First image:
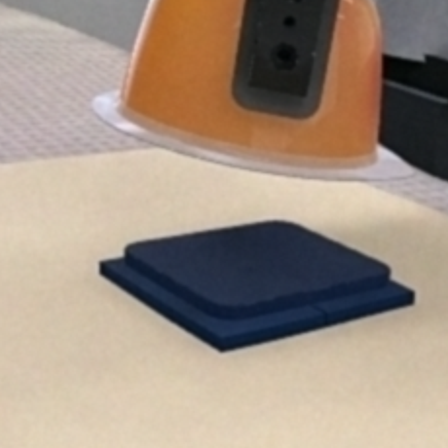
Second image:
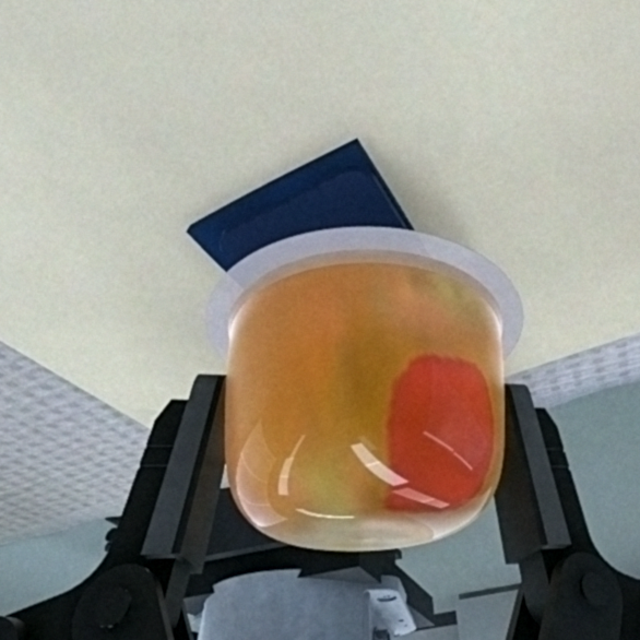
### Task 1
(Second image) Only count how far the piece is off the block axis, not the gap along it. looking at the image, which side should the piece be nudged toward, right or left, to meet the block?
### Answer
left

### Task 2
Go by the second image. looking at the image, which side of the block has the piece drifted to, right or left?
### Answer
right

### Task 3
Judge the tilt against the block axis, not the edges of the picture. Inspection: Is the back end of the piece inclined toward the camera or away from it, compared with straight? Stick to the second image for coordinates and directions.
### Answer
The back end is inclined 8° away from the camera.
